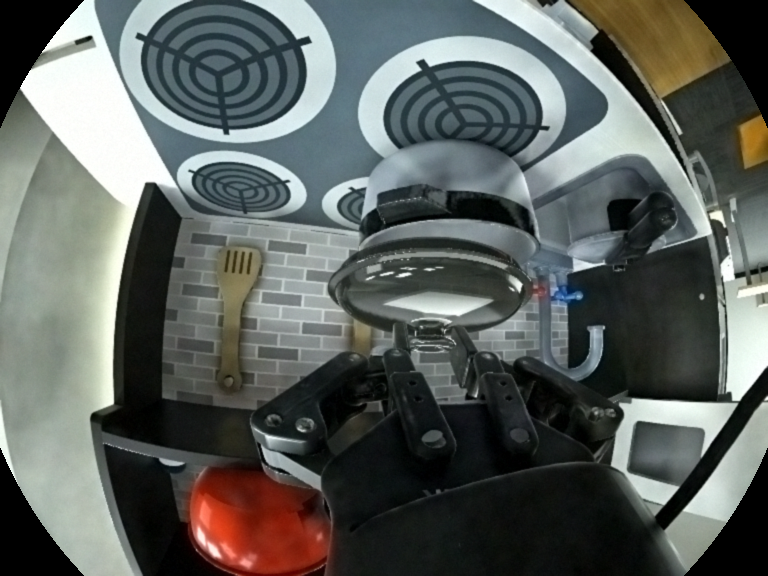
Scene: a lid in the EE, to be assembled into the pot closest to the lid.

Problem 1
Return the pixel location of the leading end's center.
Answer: x=430, y=285
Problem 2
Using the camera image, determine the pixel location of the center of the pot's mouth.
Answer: x=449, y=256
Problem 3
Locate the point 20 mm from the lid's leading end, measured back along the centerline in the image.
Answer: x=430, y=317
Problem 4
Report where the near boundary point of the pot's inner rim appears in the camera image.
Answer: x=452, y=222
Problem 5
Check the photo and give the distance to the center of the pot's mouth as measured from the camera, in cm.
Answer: 19.8 cm
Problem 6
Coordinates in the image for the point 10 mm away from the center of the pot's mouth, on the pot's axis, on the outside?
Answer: x=449, y=270
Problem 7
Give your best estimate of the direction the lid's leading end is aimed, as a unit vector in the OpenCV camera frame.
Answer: [0.06, -0.92, 0.38]
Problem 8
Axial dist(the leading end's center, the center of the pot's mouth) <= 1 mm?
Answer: No
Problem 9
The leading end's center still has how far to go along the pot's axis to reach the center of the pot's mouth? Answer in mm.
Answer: 23.4 mm
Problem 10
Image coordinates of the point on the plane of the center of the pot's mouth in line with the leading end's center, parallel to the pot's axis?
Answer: x=430, y=249
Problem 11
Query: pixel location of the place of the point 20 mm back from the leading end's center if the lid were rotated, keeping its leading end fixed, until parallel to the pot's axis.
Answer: x=430, y=318
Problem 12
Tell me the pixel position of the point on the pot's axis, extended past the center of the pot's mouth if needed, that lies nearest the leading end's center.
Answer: x=449, y=290
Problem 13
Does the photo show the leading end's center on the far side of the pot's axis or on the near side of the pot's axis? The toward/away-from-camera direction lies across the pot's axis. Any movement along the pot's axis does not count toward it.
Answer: Near side
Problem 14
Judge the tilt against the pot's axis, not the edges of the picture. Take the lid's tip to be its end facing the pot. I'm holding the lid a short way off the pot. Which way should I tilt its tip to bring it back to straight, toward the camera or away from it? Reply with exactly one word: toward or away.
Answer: toward
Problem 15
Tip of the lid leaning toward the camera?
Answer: No
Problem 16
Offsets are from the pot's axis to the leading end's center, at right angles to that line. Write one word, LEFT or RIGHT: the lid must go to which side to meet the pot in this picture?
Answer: RIGHT
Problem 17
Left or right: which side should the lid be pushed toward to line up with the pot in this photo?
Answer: right
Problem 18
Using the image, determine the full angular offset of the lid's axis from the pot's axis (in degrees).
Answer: 12.0
